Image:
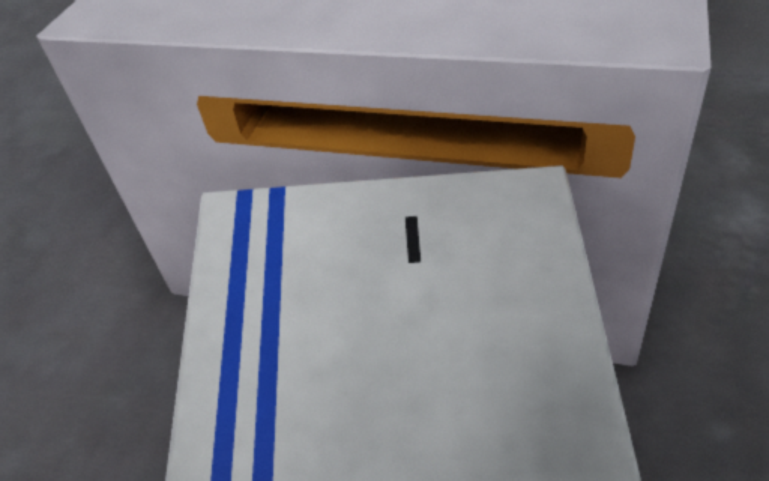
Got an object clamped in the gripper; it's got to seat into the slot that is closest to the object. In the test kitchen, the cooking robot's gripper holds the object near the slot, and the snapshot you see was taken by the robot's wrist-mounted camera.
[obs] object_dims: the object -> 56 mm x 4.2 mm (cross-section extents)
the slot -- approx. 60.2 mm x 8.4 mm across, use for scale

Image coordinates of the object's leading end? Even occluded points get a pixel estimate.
(382, 184)

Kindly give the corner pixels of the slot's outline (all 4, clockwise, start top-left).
(230, 102), (587, 127), (583, 170), (243, 140)

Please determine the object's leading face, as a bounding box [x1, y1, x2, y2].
[205, 162, 560, 205]

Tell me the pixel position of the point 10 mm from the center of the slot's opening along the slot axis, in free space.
(382, 174)

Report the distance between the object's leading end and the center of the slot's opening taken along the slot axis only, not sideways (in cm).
1.23 cm

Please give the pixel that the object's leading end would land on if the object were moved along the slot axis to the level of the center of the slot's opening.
(402, 135)

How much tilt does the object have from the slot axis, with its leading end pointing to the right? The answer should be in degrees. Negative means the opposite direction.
-20

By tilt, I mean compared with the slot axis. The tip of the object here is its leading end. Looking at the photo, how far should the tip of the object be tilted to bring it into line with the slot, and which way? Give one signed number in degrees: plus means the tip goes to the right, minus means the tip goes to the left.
20°

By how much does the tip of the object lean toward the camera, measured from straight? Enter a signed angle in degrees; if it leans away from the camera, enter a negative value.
3°

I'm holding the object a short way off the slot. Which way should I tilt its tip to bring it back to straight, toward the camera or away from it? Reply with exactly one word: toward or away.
away

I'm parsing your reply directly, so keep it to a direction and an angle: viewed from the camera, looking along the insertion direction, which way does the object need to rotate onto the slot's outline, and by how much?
counterclockwise 4°

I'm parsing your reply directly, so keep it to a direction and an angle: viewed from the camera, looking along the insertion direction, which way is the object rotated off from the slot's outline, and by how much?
clockwise 4°
